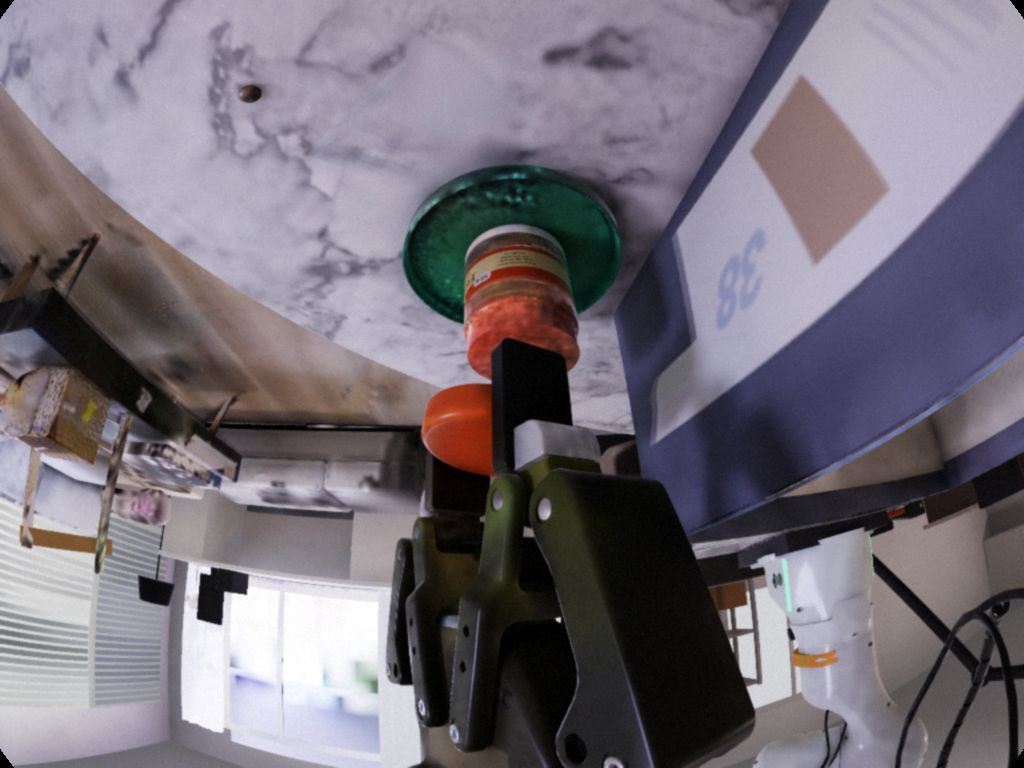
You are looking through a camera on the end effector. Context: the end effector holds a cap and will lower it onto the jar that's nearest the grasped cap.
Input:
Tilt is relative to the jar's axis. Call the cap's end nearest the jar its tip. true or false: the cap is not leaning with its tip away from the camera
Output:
false
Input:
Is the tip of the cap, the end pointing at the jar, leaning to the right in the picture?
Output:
Yes
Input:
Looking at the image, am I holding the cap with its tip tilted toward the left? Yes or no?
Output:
No
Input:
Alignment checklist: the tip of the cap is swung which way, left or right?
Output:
right
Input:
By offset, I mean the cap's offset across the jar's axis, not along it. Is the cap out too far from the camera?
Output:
No
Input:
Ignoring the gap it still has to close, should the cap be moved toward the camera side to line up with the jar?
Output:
No
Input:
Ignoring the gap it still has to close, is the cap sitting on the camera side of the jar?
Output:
Yes
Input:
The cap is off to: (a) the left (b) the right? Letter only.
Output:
a
